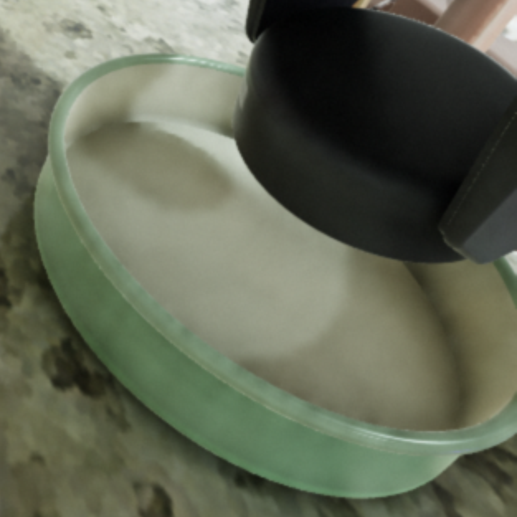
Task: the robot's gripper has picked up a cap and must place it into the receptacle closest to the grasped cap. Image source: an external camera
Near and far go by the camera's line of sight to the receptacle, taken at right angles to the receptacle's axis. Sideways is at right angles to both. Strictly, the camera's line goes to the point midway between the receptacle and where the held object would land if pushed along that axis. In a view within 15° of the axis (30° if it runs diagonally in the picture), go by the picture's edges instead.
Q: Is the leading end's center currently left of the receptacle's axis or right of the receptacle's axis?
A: right
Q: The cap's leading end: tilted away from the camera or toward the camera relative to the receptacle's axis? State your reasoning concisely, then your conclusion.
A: If it were straight, the cap would be seen about 63° from end-on
It's seen about 51° from end-on
Its top leans 63 - 51 = 12° toward the camera, so its leading end points away from the camera
=> away
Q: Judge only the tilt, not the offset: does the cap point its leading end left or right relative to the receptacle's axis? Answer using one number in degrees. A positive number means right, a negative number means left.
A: 6
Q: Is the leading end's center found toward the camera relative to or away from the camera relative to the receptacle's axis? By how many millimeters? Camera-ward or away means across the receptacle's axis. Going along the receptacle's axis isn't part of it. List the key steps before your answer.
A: Leading end at [364, 152], receptacle at [285, 197]
Gap along the axis ≈ 7.3 mm
Pushed straight in, it lands at [340, 186]
Its miss has a component of 39.0 px away from the camera
Scale that way ≈ 3.32 px/mm
Offset = 39.0 / 3.32 = 11.7 mm
=> away, 11.7 mm
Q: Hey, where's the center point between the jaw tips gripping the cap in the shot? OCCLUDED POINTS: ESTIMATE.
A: [351, 140]
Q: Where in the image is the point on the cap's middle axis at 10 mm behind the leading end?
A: [388, 105]
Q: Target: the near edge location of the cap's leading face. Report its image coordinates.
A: [316, 233]
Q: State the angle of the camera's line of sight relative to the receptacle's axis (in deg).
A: 58 degrees
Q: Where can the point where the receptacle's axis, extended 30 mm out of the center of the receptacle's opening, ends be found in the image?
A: [392, 35]
